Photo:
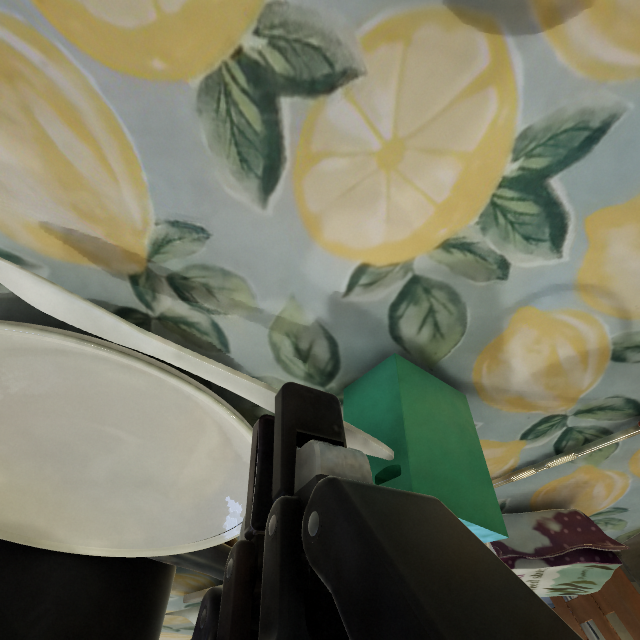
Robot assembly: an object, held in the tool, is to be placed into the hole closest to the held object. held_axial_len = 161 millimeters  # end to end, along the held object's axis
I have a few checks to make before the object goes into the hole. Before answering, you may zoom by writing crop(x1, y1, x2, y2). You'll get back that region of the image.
crop(310, 370, 460, 520)
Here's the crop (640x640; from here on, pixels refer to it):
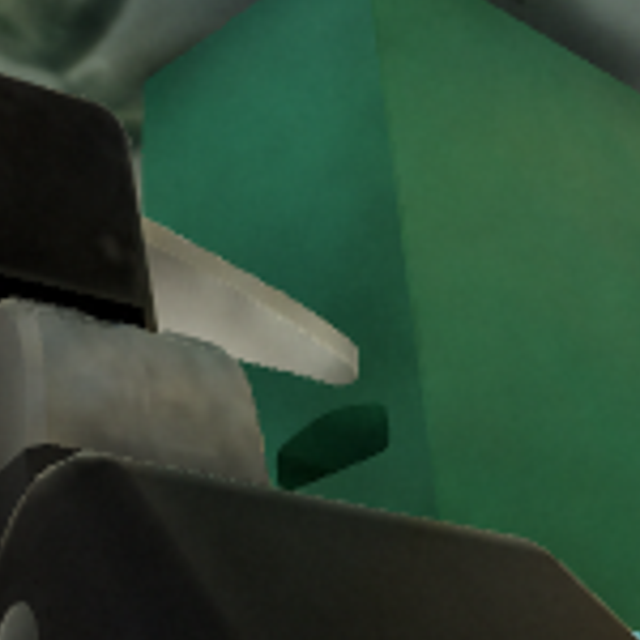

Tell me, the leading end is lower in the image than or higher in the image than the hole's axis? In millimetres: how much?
Higher, 6.6 mm

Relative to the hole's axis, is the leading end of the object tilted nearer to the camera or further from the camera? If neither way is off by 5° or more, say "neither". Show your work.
Leading end at (352, 368)
20 mm back along its center line: (157, 275)
If it were straight, that would be at (178, 290)
The difference has a component of 29.9 px further from the camera
At about 6.78 px/mm, that's 29.9 / 6.78 = 4.4 mm
Its tail end leans asin(4.4 / 20) = 13° that way, so its leading end points nearer to the camera
Answer: Nearer

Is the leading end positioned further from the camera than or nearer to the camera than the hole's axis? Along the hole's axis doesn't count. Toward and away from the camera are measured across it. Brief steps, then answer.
Leading end at (352, 368), hole at (330, 442)
Gap along the axis ≈ 5.3 mm
Pushed straight in, it lands at (395, 387)
Its miss has a component of 46.6 px nearer to the camera
Scale that way ≈ 7.88 px/mm
Offset = 46.6 / 7.88 = 5.9 mm
Answer: Nearer

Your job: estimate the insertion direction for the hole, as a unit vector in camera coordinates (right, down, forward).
[0.80, 0.47, 0.36]

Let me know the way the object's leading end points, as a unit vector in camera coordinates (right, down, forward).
[0.87, 0.46, 0.15]

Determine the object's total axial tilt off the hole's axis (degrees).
13°
